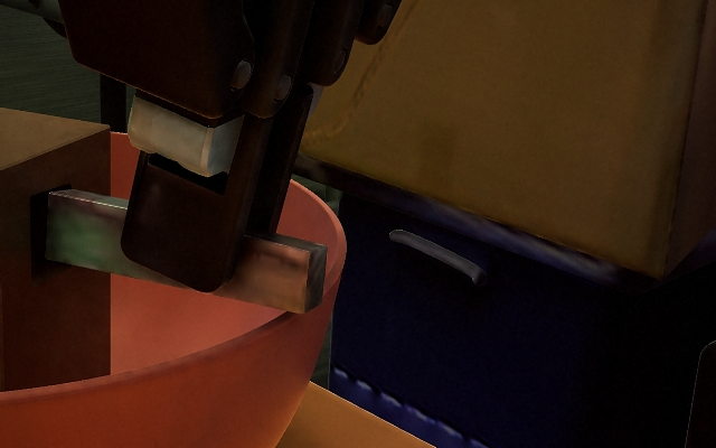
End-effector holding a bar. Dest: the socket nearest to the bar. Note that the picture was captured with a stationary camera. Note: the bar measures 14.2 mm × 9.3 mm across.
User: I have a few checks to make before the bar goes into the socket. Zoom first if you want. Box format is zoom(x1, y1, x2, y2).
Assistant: zoom(0, 140, 270, 410)
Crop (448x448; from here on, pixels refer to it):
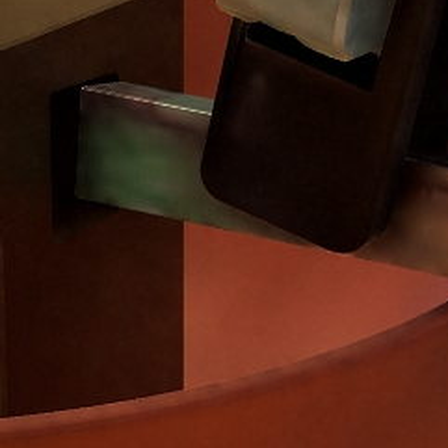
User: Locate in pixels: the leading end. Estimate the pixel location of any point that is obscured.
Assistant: [97, 136]
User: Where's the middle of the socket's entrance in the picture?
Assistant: [86, 154]
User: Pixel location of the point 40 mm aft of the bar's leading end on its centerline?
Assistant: [389, 199]
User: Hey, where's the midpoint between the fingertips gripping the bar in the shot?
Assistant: [326, 189]
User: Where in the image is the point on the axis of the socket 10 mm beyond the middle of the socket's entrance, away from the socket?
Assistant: [156, 168]
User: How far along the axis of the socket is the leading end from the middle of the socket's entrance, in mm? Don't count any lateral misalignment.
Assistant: 2 mm
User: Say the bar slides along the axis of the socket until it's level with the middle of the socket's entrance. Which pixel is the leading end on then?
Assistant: [83, 133]
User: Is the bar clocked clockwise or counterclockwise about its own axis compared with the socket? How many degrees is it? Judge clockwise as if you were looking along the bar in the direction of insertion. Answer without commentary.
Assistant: clockwise, 6°
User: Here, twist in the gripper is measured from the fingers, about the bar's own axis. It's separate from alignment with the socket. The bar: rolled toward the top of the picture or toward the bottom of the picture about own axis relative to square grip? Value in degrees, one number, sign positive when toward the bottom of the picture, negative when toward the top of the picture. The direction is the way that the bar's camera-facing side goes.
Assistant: -8
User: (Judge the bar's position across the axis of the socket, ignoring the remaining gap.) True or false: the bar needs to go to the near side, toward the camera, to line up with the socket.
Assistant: False
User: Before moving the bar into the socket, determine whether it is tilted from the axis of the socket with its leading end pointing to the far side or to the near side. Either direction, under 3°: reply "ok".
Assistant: ok
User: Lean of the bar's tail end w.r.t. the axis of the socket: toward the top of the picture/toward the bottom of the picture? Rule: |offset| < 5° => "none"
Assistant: none
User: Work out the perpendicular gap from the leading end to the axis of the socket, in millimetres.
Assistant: 3 mm
